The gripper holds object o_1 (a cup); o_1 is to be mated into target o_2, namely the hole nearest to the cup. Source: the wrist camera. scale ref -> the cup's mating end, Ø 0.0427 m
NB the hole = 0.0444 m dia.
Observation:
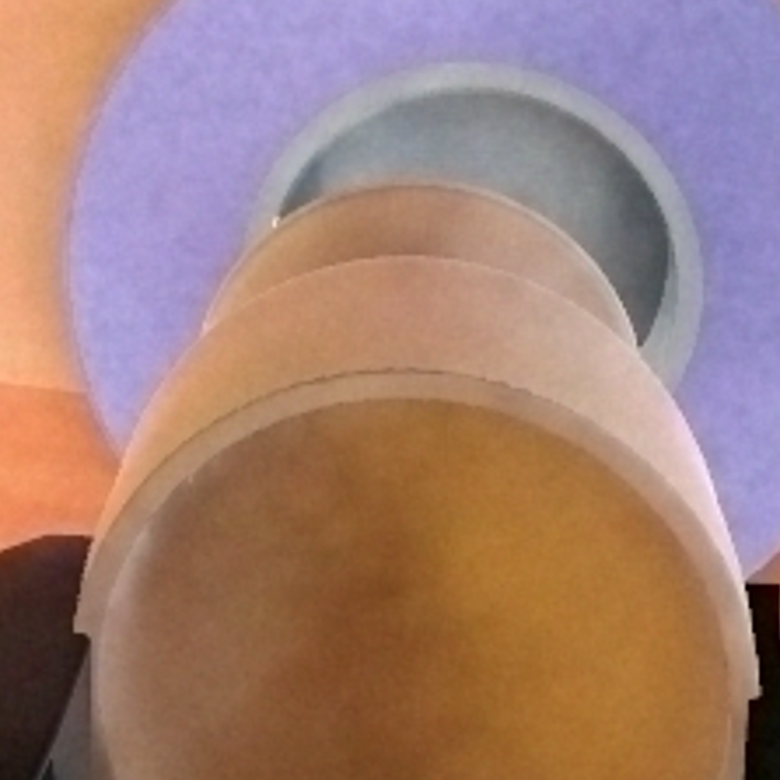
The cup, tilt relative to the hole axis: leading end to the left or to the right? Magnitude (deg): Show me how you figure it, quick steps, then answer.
Leading end at [416, 394]
50 mm back along its center line: [409, 659]
If it were straight, that would be at [390, 674]
The difference has a component of 18.2 px to the right
At about 14.48 px/mm, that's 18.2 / 14.48 = 1.3 mm
Its back end leans asin(1.3 / 50) = 1° that way, so its leading end points to the left
=> 1° left
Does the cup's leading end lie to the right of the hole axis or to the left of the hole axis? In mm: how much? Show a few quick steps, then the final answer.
Leading end at [416, 394], hole at [468, 285]
Gap along the axis ≈ 25.8 mm
Pushed straight in, it lands at [424, 301]
Its miss has a component of 43.0 px to the left
Scale that way ≈ 9.26 px/mm
Offset = 43.0 / 9.26 = 4.6 mm
=> 4.6 mm left
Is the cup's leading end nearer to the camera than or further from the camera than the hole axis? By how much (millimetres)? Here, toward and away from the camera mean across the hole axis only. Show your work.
Leading end at [416, 394], hole at [468, 285]
Gap along the axis ≈ 25.8 mm
Pushed straight in, it lands at [424, 301]
Its miss has a component of 19.1 px further from the camera
Scale that way ≈ 8.76 px/mm
Offset = 19.1 / 8.76 = 2.2 mm
=> 2.2 mm further
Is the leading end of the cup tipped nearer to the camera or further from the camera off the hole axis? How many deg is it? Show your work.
Leading end at [416, 394]
50 mm back along its center line: [409, 659]
If it were straight, that would be at [390, 674]
The difference has a component of 17.1 px nearer to the camera
At about 13.17 px/mm, that's 17.1 / 13.17 = 1.3 mm
Its back end leans asin(1.3 / 50) = 1° that way, so its leading end points further from the camera
=> 1° further
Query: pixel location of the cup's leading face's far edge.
[404, 602]
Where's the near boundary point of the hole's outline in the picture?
[481, 86]
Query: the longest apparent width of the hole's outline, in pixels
413
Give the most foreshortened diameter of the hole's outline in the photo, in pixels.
388
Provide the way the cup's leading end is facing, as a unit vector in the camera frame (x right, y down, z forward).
[0.10, -0.16, 0.98]
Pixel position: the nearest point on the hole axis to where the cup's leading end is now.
[466, 376]
